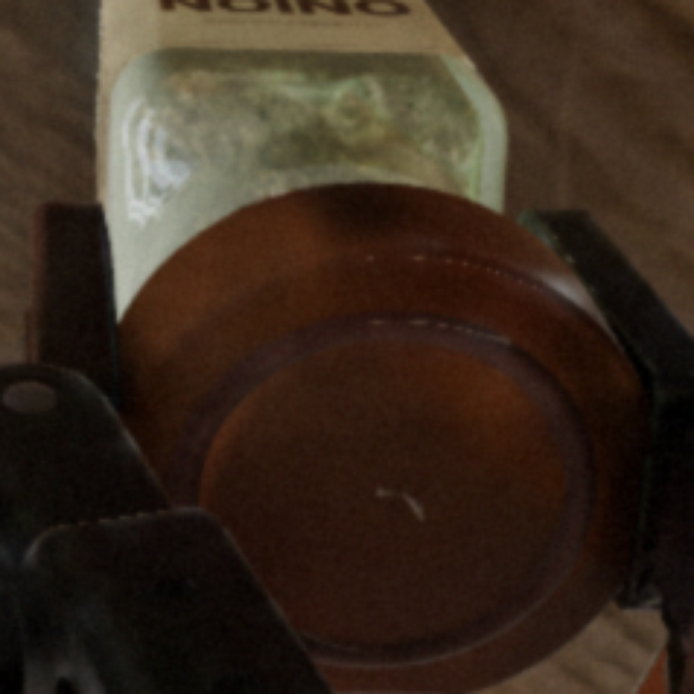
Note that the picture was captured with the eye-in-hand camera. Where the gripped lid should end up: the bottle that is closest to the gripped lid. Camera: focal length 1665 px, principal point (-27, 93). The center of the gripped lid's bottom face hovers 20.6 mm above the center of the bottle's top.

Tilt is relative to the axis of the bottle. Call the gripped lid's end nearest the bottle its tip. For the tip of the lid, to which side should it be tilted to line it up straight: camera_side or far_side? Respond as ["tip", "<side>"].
["tip", "far_side"]
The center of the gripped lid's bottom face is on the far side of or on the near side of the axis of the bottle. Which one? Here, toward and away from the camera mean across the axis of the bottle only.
Near side
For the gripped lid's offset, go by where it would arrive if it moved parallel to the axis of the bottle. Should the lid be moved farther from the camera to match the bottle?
Yes
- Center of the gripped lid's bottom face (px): (353, 414)
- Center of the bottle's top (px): (327, 344)
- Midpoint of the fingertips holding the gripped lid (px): (301, 280)
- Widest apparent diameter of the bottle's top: 393 px
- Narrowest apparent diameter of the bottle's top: 347 px
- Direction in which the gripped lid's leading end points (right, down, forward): [0.03, -0.37, 0.93]
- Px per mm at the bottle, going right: 10.2
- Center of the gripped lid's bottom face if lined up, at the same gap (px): (360, 451)
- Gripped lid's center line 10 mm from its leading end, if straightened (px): (372, 475)
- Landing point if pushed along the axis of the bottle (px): (321, 311)
